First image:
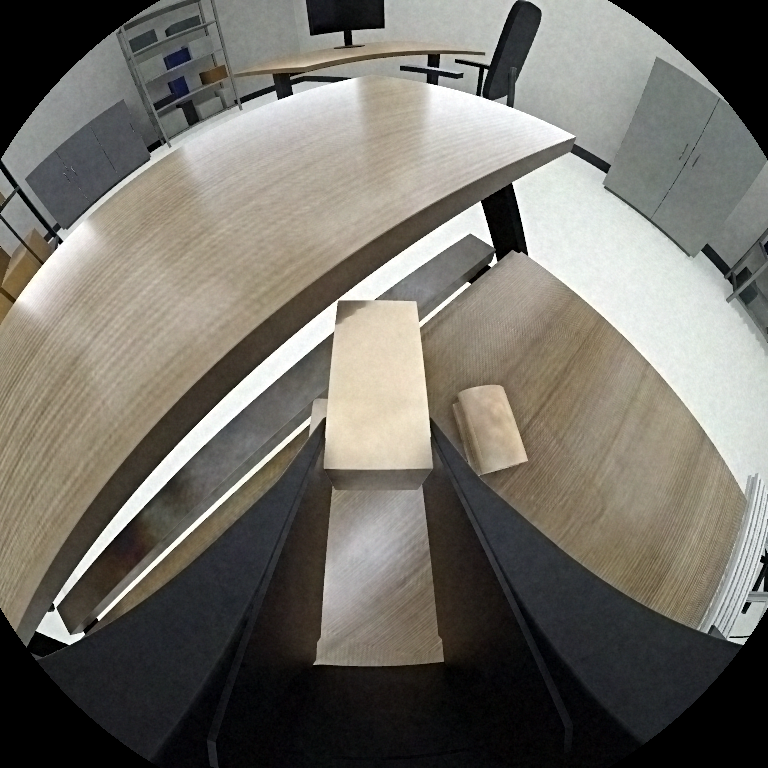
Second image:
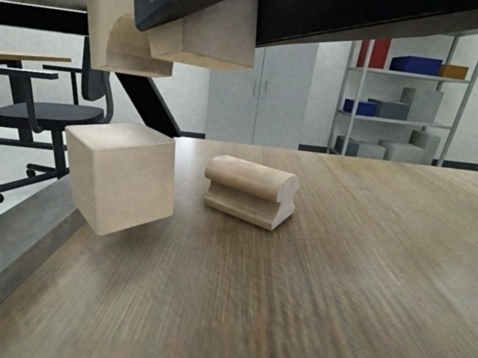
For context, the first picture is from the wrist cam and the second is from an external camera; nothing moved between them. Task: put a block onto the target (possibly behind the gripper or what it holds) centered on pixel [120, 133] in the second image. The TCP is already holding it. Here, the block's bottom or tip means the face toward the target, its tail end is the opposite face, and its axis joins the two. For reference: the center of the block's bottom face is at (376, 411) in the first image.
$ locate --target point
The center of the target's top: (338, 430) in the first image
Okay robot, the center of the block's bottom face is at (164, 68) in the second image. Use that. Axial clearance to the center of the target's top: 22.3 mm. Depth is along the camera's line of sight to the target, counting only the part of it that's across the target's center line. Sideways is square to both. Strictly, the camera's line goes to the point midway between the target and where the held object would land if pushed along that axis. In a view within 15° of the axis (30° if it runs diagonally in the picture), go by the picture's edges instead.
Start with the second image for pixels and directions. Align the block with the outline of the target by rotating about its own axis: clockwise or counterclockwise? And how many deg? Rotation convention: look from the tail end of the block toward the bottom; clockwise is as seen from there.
clockwise, 3°
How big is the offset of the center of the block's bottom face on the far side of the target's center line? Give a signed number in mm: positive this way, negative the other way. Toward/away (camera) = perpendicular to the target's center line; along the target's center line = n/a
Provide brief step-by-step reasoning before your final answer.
The second image: bottom at (164, 68), target at (120, 133)
The first image: bottom at (376, 411), target at (338, 430)
Let g be the gap along the axis, d the offset away from the second image's camera, and s the offset to the right in the second image
s ≈ 15.0 mm
In the second image it looks 23.8 mm out along the axis: 0.97 g + 0.24 d - 0.02 s = 23.8
In the first image it looks 15.8 mm across the axis (right is positive): 0.89 d + 0.46 s = 15.8
Solving: g = 22.4 mm, d = 10.0 mm
Answer: 10.0
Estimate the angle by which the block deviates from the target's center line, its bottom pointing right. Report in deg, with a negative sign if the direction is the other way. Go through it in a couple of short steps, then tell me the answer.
Bottom at (164, 68)
10 mm back along its center line: (164, 39)
If it were straight, that would be at (165, 38)
The difference has a component of 0.6 px left
At about 2.93 px/mm, that's 0.6 / 2.93 = 0.2 mm
Its tail end leans asin(0.2 / 10) = 1° that way, so its bottom points right
Answer: 1
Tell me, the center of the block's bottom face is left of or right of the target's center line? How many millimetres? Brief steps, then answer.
Bottom at (164, 68), target at (120, 133)
Gap along the axis ≈ 22.3 mm
Pushed straight on, it lands at (163, 128)
Its miss has a component of 42.7 px right
Scale that way ≈ 2.85 px/mm
Offset = 42.7 / 2.85 = 15.0 mm
Answer: right, 15.0 mm
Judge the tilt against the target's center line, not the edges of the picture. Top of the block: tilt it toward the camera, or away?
Toward
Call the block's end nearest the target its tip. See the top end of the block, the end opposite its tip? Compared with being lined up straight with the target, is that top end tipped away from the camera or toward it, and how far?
Away from the camera, 9 degrees.
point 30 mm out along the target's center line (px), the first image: (326, 410)
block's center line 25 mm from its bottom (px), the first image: (377, 376)
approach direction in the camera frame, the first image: [0.02, 0.38, 0.92]
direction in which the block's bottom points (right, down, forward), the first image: [-0.04, 0.52, 0.86]
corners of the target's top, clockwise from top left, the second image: (61, 125), (140, 122), (180, 141), (91, 149)
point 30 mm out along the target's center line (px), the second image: (117, 37)
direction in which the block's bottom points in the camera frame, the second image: [-0.05, 0.97, 0.22]
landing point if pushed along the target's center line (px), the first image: (378, 426)
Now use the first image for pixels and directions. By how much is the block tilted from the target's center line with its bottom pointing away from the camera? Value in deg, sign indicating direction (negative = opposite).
-7
